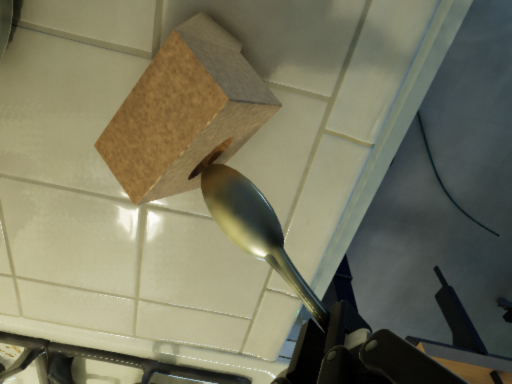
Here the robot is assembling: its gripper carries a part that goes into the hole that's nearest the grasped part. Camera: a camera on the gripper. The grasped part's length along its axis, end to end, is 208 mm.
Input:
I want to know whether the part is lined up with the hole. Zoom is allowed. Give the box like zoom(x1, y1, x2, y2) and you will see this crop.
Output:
zoom(100, 40, 380, 320)
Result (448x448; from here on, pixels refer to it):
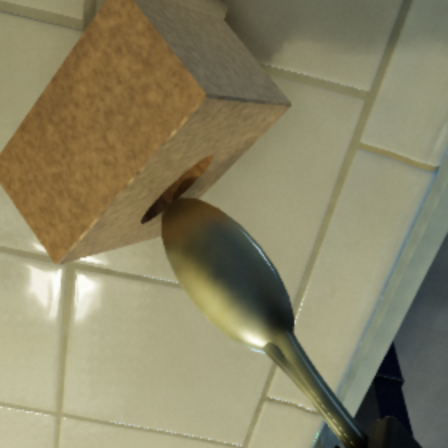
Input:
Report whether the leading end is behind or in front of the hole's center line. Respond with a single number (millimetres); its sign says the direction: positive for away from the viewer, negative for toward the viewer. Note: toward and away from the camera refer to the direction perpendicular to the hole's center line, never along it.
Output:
6
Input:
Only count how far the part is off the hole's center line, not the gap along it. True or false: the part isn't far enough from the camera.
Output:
False
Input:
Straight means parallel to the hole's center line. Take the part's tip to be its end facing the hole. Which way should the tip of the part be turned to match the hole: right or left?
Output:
Right
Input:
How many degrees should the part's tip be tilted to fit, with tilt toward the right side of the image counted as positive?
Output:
2°
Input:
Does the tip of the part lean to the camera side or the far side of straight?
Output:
It leans to the camera side, by 3°.
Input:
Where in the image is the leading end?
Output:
(168, 203)
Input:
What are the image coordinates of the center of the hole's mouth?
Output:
(176, 190)
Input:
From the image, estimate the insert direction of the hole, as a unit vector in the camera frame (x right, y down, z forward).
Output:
[-0.60, -0.79, 0.15]
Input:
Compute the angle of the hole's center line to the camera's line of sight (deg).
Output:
73
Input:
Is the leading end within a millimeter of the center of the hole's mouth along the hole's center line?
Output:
Yes
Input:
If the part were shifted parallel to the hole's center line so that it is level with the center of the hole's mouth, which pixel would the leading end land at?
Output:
(168, 203)
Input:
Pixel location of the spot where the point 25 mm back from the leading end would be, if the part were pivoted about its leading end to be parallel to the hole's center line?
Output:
(213, 264)
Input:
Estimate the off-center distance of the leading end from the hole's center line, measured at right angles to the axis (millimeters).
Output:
7
